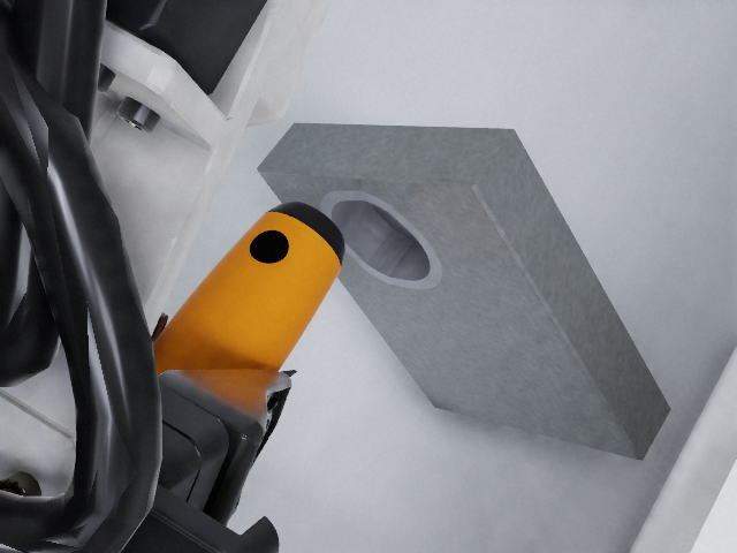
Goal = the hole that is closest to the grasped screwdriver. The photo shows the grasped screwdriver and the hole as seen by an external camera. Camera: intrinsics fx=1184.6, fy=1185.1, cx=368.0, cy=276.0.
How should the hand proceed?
Move the grasped screwdriver 14.9 mm to the right and 8.4 mm further from the camera. Then push it straight in.

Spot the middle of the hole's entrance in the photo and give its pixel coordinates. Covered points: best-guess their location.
(380, 241)

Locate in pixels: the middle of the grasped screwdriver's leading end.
(314, 225)

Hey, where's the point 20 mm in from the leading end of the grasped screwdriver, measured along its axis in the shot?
(267, 288)

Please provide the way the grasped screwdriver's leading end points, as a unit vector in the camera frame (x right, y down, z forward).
[0.52, -0.75, 0.41]

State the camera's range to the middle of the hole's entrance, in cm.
29.1 cm

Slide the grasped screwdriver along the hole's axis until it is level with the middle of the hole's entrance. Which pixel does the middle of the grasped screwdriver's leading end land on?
(340, 192)

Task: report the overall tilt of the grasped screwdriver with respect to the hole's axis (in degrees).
1

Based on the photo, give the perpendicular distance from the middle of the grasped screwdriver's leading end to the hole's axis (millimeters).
17.1
